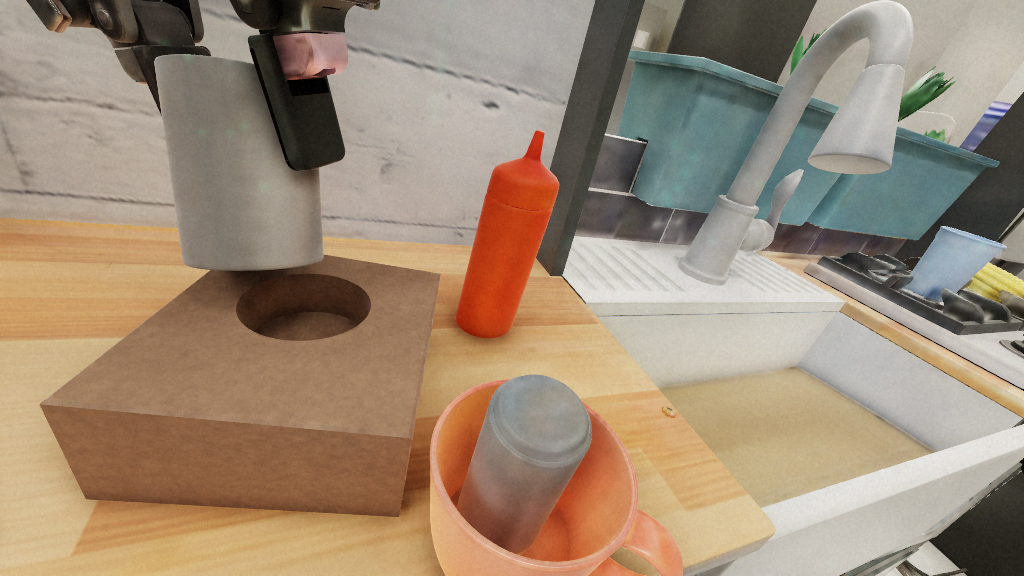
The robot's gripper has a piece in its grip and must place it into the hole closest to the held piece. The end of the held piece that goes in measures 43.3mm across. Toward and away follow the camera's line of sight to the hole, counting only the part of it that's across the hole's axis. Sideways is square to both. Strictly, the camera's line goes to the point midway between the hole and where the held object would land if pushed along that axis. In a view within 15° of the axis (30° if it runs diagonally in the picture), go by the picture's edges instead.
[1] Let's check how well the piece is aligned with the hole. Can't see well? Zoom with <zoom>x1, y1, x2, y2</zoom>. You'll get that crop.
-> <zoom>90, 0, 470, 380</zoom>
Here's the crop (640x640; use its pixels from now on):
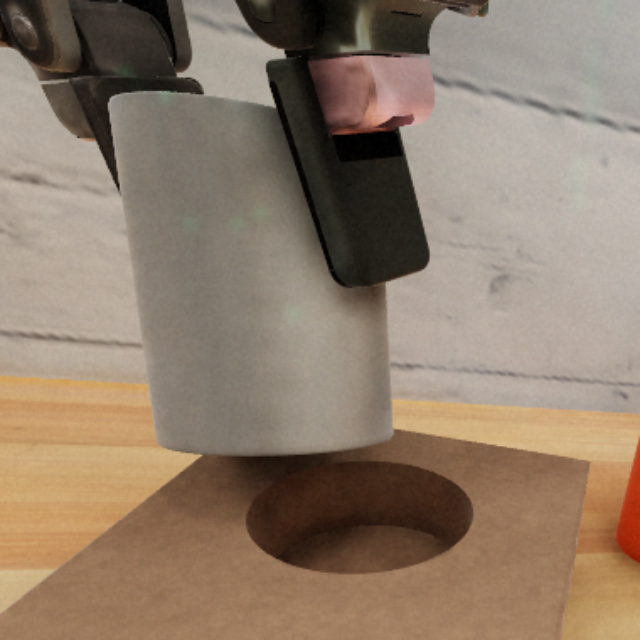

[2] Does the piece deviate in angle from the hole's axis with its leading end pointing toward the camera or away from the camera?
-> toward

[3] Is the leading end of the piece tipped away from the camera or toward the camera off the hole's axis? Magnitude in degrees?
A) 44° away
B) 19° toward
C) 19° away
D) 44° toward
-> B

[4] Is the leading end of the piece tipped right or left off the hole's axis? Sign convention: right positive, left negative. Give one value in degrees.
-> 1

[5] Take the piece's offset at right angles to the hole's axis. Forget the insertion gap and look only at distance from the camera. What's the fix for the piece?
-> Move it toward the camera.

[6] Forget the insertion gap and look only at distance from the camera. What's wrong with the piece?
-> Too far from the camera.

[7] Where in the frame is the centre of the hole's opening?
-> (367, 510)

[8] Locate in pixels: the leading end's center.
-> (284, 437)

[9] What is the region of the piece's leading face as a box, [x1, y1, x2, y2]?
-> [156, 423, 393, 456]

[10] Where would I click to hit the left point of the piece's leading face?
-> (158, 441)

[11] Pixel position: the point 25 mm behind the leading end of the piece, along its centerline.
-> (273, 320)

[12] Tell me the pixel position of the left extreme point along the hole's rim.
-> (245, 518)

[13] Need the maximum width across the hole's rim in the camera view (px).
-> 227

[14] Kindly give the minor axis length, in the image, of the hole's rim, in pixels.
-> 112

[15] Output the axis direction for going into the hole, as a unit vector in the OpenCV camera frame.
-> [-0.22, 0.85, 0.48]

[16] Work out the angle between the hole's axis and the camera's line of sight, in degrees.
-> 56

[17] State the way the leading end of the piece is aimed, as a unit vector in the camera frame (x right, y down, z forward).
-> [-0.05, 0.97, 0.23]

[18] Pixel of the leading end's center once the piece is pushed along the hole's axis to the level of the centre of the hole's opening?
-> (288, 483)

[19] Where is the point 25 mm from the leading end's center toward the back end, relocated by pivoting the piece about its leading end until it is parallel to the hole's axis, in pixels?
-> (274, 327)
